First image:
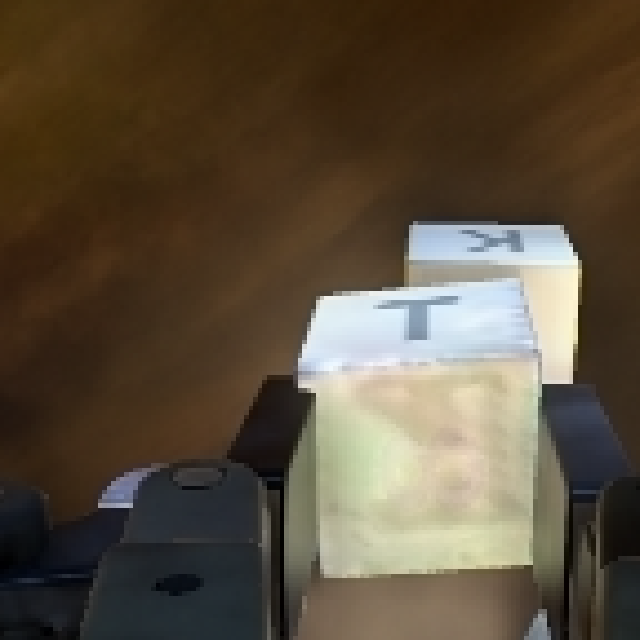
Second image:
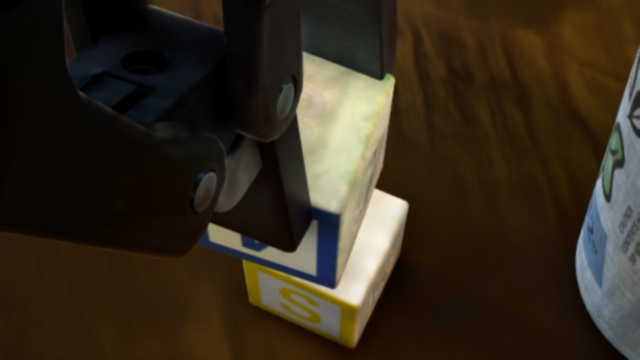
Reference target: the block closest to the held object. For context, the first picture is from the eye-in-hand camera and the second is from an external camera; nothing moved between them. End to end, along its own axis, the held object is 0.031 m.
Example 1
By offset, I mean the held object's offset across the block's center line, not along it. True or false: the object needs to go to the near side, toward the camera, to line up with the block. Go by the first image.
False
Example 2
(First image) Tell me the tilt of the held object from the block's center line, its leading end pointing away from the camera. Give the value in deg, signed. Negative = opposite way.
-0.1
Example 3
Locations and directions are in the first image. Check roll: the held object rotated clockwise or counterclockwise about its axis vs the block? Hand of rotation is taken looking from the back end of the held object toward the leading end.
Counterclockwise
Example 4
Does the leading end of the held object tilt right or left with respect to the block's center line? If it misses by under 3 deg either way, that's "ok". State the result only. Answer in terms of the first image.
ok
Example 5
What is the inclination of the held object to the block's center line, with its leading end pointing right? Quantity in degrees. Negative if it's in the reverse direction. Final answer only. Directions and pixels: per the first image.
-0.4
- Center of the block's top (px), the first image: (490, 343)
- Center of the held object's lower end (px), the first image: (426, 380)
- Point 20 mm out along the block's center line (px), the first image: (496, 385)
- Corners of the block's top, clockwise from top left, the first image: (405, 259), (582, 262), (571, 424), (402, 420)
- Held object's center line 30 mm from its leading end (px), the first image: (426, 464)
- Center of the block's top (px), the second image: (326, 227)
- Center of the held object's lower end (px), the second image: (290, 203)
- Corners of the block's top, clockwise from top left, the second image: (297, 153), (411, 200), (359, 308), (239, 255)
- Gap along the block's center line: 27.1 mm
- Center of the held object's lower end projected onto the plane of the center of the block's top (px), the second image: (293, 261)
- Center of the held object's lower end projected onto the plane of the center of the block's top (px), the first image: (427, 324)
